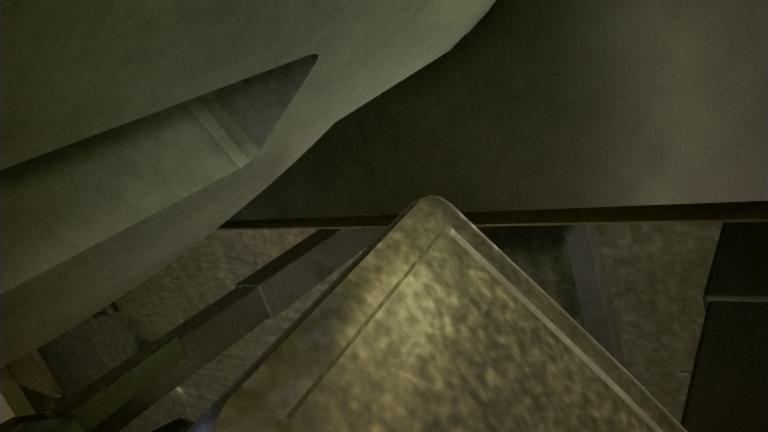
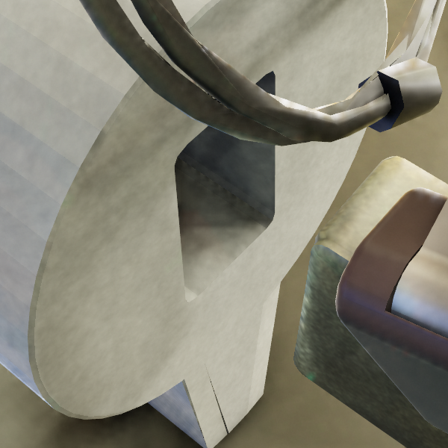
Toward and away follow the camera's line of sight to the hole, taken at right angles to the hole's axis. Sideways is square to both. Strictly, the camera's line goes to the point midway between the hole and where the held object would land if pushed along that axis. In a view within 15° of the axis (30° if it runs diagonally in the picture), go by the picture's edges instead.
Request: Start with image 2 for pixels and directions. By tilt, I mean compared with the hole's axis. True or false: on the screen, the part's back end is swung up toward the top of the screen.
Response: True
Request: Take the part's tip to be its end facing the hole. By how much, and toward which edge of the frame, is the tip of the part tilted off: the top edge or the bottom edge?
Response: 2° toward the bottom edge
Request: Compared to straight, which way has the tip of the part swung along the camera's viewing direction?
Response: Toward the camera
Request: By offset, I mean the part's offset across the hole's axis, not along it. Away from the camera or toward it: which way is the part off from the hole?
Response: away
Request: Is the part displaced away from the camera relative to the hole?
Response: Yes
